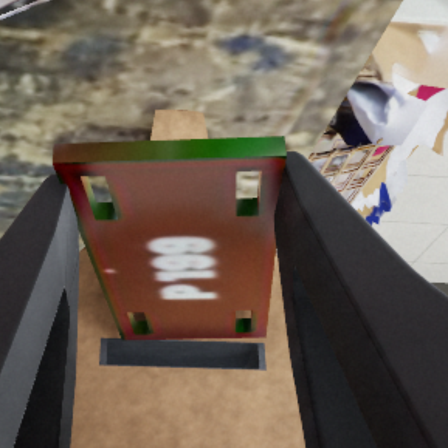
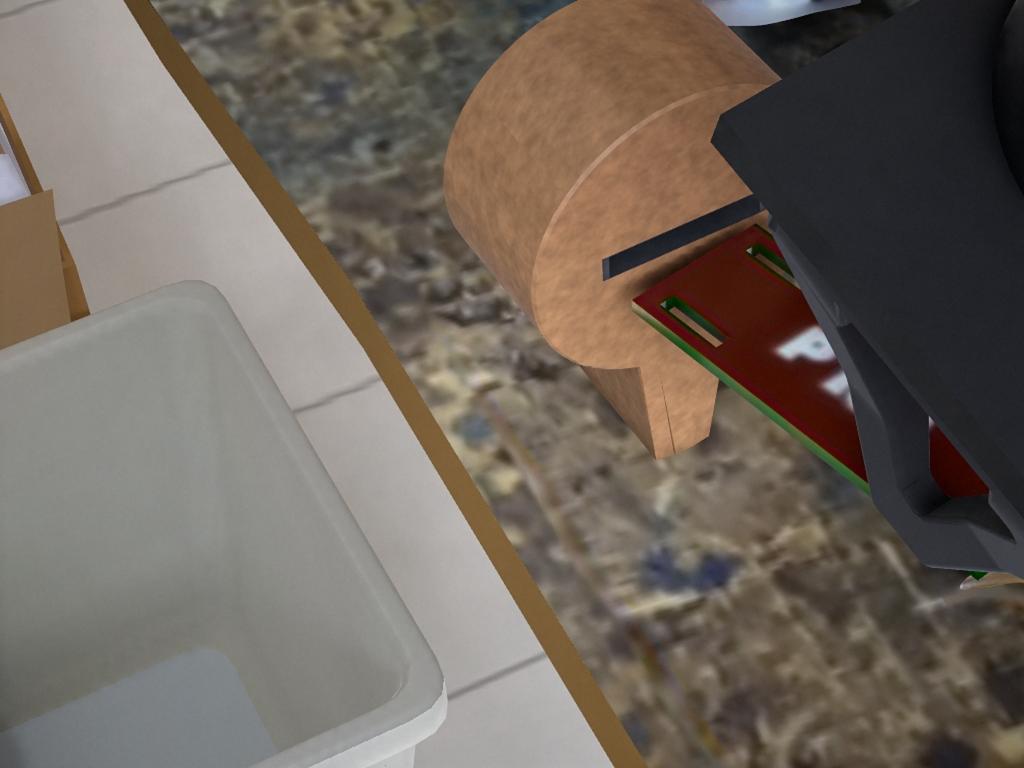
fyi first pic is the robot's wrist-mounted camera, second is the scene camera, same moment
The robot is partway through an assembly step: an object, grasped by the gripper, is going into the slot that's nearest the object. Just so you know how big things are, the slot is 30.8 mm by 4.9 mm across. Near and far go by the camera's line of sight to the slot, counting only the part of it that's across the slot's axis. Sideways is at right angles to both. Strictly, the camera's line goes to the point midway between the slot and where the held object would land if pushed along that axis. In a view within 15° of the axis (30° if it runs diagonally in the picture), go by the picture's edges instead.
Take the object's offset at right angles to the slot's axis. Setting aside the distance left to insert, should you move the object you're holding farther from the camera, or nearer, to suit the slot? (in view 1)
Nearer
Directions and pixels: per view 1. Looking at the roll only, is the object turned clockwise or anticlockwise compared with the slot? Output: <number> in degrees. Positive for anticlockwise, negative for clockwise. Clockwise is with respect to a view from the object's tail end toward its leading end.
0
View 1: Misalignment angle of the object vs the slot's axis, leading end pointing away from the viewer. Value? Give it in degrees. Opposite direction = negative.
6
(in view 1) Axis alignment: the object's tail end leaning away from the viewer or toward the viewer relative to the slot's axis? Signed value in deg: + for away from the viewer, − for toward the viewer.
-6
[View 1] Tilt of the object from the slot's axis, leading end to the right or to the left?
right
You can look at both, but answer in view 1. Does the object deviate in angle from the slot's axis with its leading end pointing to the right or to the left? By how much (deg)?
7° right
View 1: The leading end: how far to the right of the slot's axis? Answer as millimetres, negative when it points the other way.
0.5
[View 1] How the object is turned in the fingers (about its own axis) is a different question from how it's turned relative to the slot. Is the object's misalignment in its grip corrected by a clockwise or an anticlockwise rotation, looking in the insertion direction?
Anticlockwise
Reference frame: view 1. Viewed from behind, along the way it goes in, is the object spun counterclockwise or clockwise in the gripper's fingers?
clockwise
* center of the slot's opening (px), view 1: (183, 353)
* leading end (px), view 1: (193, 332)
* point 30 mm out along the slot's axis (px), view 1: (202, 300)
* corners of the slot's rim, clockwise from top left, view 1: (107, 338), (257, 343), (259, 368), (106, 364)
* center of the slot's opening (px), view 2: (685, 234)
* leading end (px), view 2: (694, 266)
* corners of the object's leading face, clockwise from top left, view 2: (631, 300), (755, 223), (755, 234), (632, 311)
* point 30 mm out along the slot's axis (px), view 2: (782, 340)
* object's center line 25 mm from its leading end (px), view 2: (794, 340)
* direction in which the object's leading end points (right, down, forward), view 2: [-0.62, -0.52, 0.59]
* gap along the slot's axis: 5.4 mm
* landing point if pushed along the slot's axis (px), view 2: (678, 248)
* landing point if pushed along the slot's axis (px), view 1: (190, 340)
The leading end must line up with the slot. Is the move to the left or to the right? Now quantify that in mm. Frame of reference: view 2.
2.6 mm right
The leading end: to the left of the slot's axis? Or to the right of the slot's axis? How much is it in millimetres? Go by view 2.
2.6 mm left
